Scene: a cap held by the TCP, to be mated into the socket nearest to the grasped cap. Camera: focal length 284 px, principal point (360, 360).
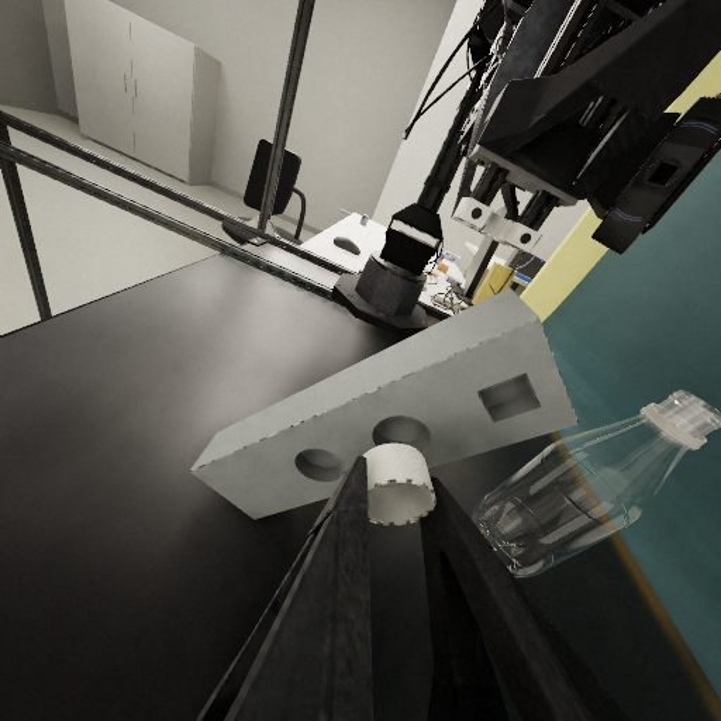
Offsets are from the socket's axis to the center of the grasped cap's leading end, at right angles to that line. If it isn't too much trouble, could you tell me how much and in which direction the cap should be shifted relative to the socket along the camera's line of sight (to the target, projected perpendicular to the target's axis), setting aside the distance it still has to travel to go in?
10.1 mm away from the camera
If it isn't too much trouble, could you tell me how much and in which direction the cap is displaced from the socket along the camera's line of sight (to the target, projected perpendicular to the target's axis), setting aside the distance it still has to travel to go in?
10.1 mm toward the camera
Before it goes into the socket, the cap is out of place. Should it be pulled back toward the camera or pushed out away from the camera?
Pushed out
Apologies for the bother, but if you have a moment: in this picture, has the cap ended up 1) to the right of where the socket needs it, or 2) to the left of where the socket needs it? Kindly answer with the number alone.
2
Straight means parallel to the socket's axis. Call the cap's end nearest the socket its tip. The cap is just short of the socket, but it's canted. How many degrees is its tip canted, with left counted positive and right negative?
+9°
